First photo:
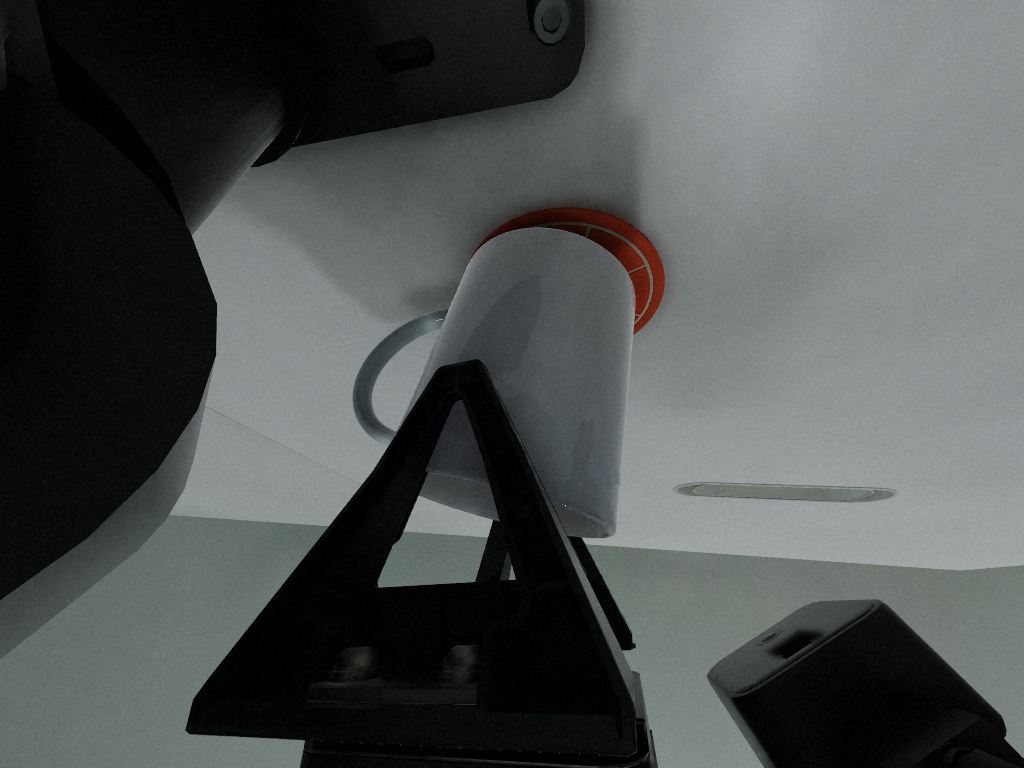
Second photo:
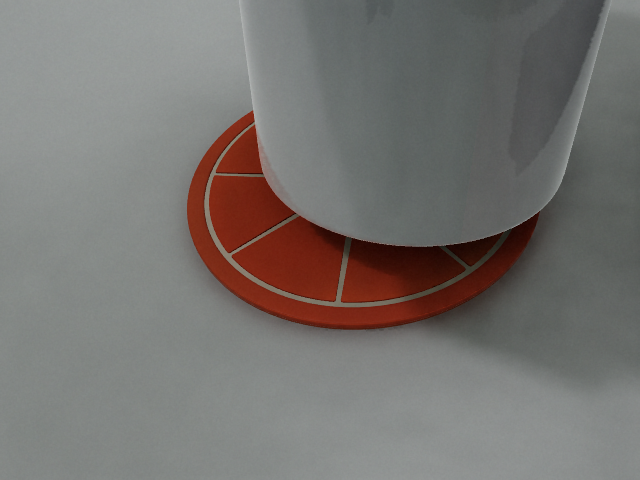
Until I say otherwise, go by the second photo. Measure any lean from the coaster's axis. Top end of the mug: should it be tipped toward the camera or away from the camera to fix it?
toward
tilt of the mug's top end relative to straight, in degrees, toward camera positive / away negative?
-8°
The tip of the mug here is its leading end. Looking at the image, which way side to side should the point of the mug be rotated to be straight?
Right
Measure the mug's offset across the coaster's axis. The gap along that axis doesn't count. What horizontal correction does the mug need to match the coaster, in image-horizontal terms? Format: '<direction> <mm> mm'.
left 13.8 mm
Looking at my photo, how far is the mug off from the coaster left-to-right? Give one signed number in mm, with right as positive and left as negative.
+13.8 mm
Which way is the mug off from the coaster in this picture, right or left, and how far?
Right, 13.8 mm
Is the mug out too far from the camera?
No
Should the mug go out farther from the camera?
Yes
